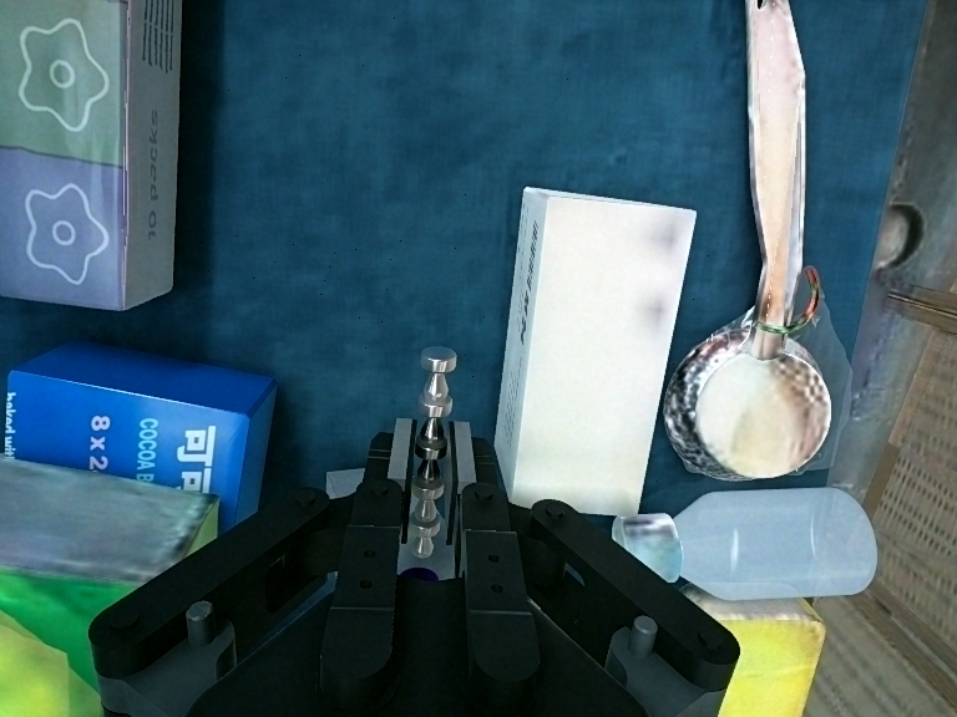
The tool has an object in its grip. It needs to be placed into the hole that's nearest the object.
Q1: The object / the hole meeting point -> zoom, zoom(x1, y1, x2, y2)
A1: zoom(290, 410, 540, 660)
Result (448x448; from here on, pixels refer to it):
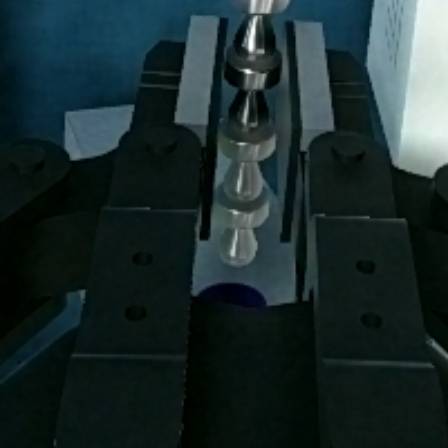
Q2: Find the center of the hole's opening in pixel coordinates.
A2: (230, 304)
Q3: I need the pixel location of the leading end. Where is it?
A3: (236, 256)
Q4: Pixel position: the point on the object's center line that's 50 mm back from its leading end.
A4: (255, 41)
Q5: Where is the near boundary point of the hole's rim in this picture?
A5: (228, 325)
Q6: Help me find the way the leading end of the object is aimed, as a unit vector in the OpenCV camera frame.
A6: [-0.10, 0.91, 0.40]
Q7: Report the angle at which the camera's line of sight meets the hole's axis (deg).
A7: 54°
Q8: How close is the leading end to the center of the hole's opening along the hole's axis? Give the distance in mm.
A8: 13.6 mm
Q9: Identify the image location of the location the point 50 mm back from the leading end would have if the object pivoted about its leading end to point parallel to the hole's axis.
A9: (251, 24)
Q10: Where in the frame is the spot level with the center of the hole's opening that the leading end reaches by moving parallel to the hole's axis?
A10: (232, 315)
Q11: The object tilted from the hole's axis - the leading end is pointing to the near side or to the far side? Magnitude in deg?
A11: far side, 8°
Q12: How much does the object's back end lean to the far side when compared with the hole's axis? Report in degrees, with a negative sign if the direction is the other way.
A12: -8
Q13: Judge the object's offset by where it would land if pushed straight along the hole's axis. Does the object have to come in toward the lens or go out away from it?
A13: out
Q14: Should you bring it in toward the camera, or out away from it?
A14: Out away from it
